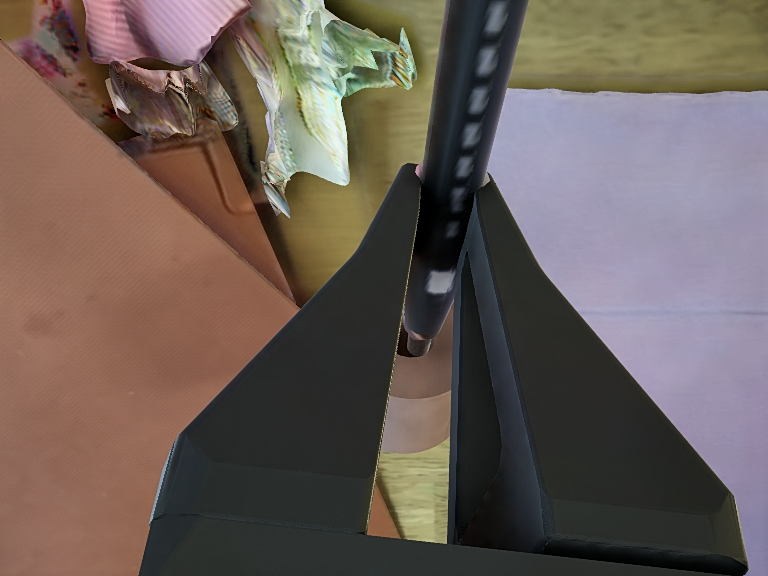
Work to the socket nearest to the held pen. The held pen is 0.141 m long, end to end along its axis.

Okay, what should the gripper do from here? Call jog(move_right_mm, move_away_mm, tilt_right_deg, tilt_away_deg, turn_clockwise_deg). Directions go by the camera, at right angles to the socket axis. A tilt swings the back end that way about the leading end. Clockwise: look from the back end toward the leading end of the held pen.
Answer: jog(-2.6, 6.1, -1, 8, 0)
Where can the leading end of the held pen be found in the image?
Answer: (418, 346)
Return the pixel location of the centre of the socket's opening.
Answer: (409, 336)
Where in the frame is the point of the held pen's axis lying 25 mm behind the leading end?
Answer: (427, 295)
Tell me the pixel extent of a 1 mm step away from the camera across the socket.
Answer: 3.1
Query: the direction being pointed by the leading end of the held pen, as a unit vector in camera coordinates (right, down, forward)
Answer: [-0.04, 0.51, 0.86]
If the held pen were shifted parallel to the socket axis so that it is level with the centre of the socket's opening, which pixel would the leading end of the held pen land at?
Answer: (416, 357)
